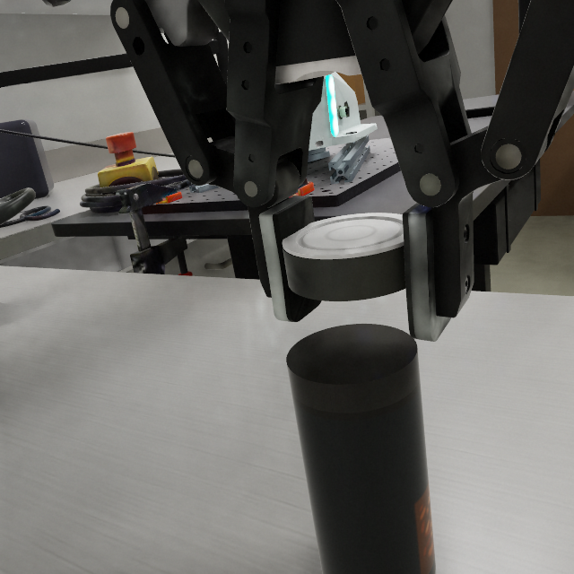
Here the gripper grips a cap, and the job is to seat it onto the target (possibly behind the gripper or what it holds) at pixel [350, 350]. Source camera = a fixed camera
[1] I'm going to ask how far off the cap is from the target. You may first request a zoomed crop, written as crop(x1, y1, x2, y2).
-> crop(220, 190, 530, 500)
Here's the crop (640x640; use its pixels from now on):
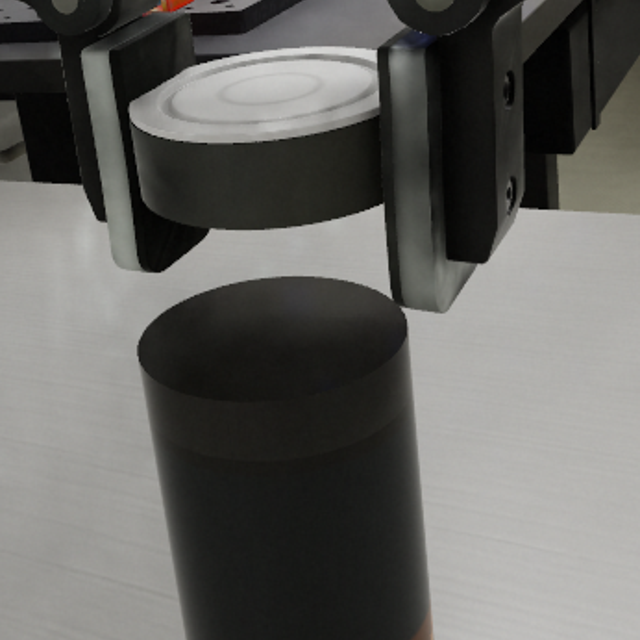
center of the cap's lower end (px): [280, 173]
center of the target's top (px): [270, 332]
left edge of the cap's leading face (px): [141, 190]
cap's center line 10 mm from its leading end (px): [272, 106]
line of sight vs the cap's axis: 69.7°
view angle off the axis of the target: 63.4°
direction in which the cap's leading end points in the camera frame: [0.15, 0.92, 0.35]
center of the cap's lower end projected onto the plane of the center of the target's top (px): [298, 323]
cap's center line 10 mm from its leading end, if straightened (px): [272, 106]
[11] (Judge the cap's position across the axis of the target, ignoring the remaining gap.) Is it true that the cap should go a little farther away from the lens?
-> No
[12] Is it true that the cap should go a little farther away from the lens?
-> No
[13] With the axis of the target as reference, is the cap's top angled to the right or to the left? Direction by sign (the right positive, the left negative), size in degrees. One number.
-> 0.3
